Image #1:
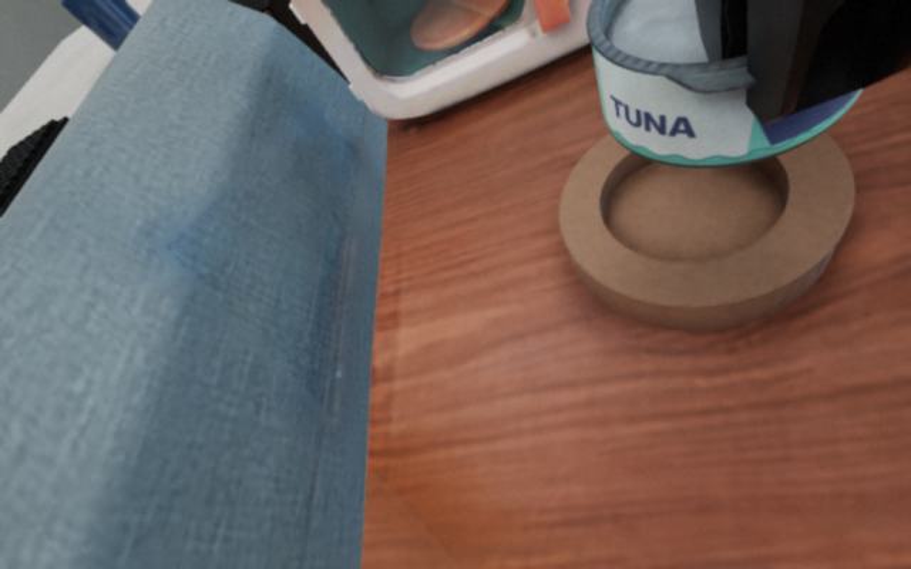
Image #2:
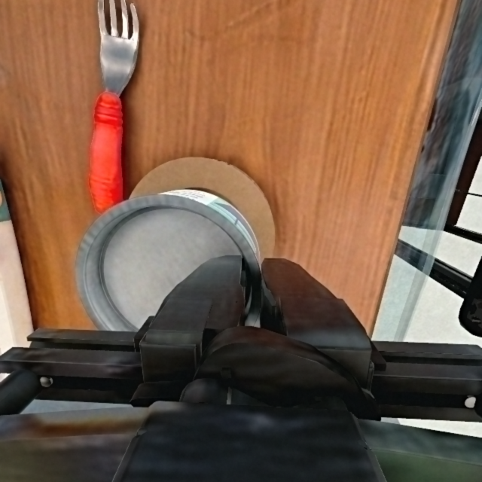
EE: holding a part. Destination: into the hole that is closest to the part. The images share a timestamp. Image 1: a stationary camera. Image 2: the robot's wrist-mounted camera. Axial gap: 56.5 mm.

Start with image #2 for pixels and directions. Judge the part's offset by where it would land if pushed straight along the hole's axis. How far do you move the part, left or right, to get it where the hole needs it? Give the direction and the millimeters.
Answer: 10.0 mm left
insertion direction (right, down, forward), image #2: [0.07, -0.28, 0.96]
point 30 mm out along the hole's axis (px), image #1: (686, 138)
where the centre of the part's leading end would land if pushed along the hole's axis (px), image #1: (710, 203)
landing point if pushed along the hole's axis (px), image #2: (211, 230)
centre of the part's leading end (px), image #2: (190, 259)
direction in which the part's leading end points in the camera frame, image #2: [0.07, -0.28, 0.96]
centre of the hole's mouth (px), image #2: (197, 237)

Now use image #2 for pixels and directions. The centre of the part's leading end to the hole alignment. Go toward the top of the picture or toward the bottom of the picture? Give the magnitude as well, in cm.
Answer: 0.52 cm down

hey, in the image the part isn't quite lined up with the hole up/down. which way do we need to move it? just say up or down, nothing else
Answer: down
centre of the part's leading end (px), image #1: (719, 85)
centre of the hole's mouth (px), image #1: (685, 191)

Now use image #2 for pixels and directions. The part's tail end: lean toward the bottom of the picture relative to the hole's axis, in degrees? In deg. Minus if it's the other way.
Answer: 0
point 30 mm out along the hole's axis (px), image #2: (185, 251)

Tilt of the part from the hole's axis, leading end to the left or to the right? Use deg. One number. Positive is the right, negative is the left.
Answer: 0
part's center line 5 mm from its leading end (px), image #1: (720, 71)
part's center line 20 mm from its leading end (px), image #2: (177, 277)
